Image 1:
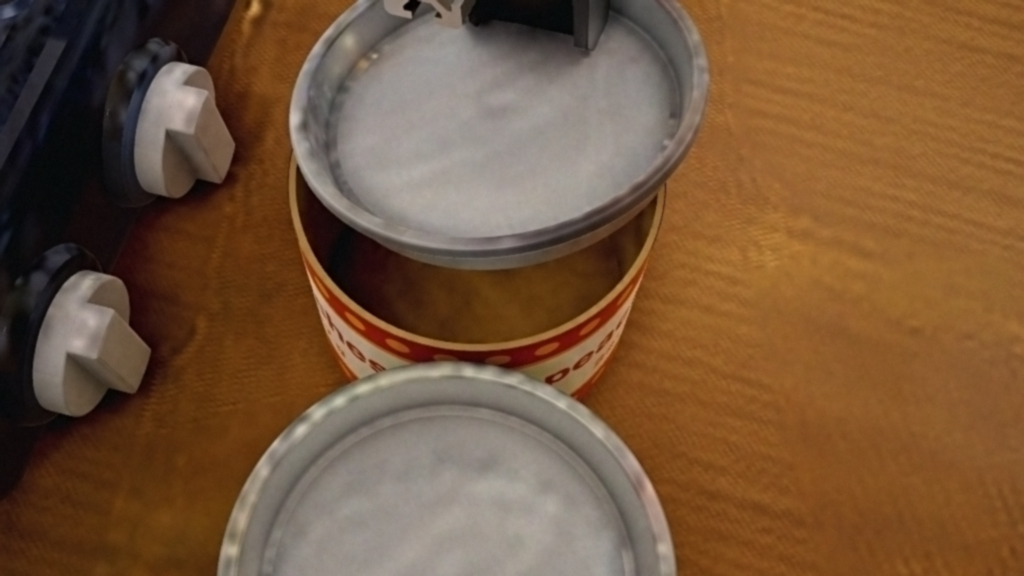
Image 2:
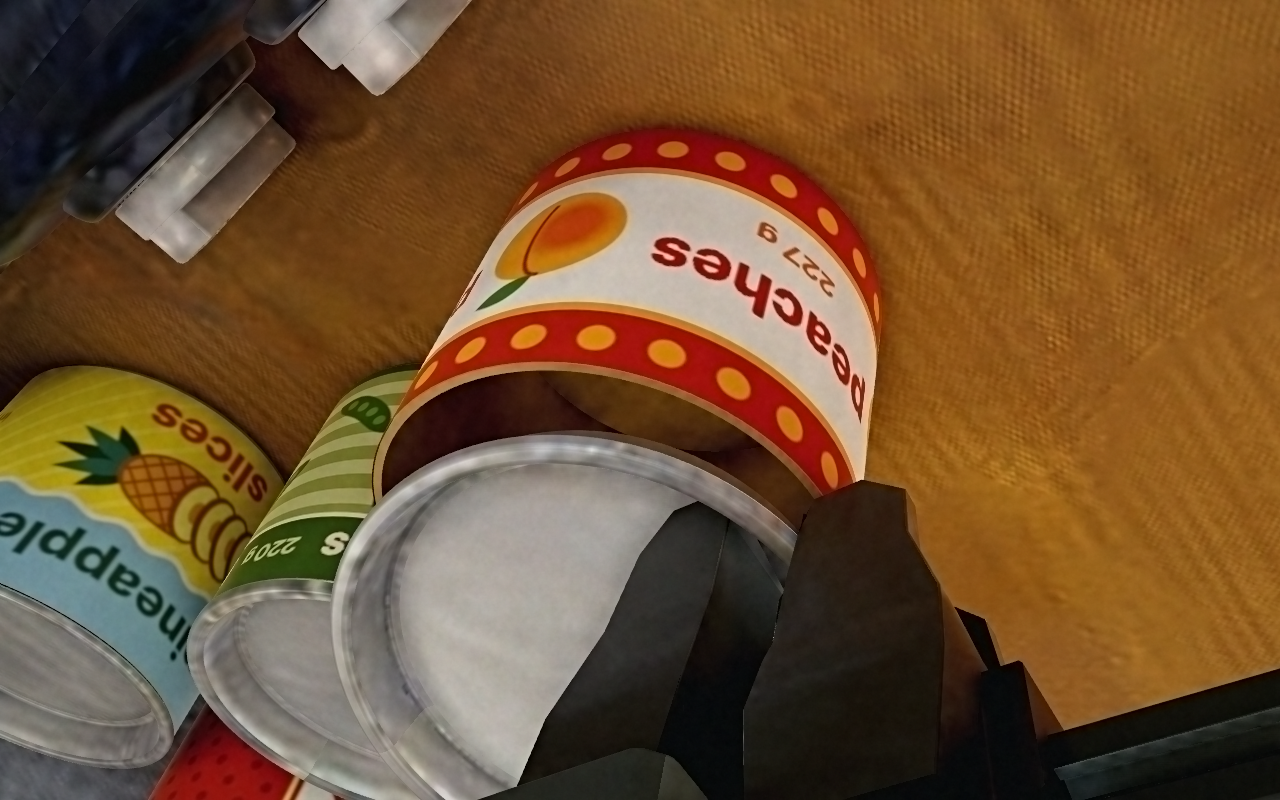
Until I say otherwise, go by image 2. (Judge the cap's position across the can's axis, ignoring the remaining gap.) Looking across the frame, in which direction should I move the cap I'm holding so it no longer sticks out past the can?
To the left.

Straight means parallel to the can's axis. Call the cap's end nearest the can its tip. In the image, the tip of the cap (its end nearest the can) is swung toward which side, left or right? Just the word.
right

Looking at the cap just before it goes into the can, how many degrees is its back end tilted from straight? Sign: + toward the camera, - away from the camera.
+16°
